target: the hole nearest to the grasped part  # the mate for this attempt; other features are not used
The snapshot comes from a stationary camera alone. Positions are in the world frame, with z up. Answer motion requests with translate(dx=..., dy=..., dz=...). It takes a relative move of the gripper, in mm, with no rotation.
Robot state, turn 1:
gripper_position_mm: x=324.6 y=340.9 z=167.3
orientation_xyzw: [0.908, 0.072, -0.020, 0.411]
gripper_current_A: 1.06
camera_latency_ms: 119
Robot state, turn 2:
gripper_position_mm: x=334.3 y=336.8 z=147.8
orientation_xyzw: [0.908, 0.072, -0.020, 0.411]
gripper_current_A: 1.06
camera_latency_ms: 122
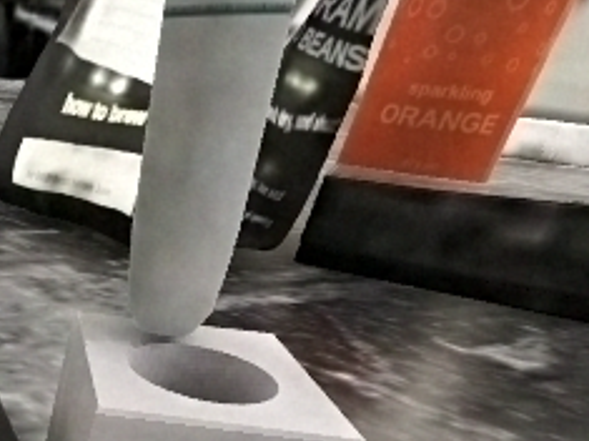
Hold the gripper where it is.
translate(dx=0.0, dy=0.0, dz=0.0)

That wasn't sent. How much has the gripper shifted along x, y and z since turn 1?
x=9.7 y=-4.1 z=-19.5

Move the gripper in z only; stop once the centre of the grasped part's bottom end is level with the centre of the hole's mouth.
translate(dx=0.0, dy=0.0, dz=-1.0)
